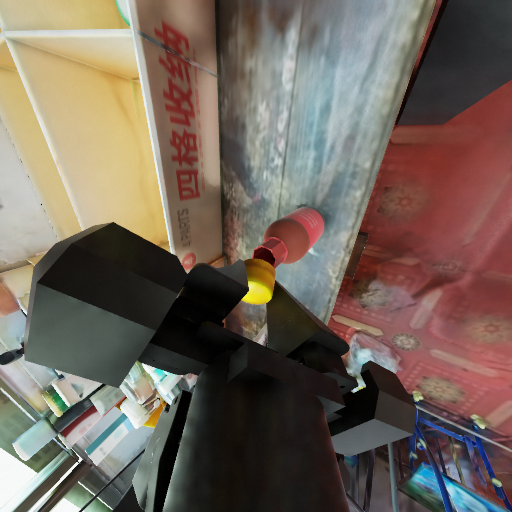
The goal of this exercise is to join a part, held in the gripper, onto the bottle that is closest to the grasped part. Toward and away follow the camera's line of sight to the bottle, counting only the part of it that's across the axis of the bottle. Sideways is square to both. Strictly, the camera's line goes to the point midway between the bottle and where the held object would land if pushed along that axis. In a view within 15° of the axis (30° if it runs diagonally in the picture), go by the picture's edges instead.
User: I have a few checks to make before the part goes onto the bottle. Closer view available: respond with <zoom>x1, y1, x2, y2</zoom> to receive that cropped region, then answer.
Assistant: <zoom>190, 230, 290, 330</zoom>
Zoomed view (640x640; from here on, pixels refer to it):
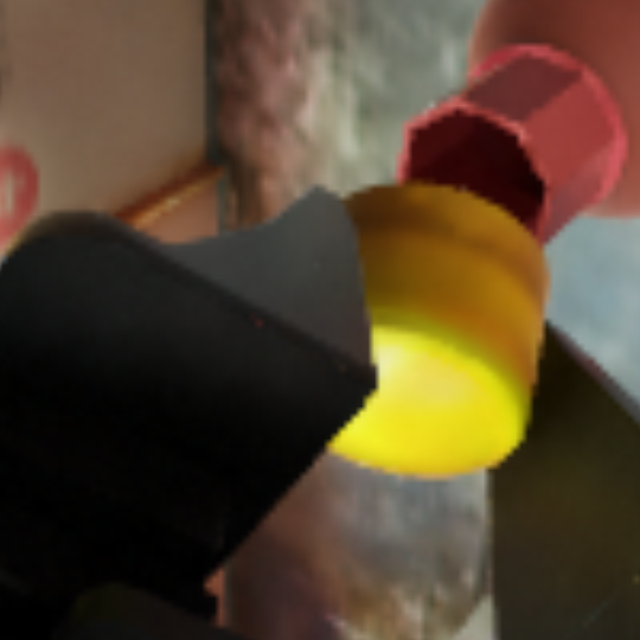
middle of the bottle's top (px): (472, 185)
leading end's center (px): (433, 256)
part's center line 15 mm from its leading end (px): (411, 340)
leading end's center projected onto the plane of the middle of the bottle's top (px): (491, 207)
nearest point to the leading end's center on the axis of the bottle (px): (412, 233)
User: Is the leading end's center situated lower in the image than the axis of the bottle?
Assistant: yes
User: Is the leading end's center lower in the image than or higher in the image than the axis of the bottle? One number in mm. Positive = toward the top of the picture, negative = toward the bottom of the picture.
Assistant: -4
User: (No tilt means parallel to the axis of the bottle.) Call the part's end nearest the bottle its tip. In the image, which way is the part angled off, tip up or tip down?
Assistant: Tip up
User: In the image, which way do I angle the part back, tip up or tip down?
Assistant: Tip down
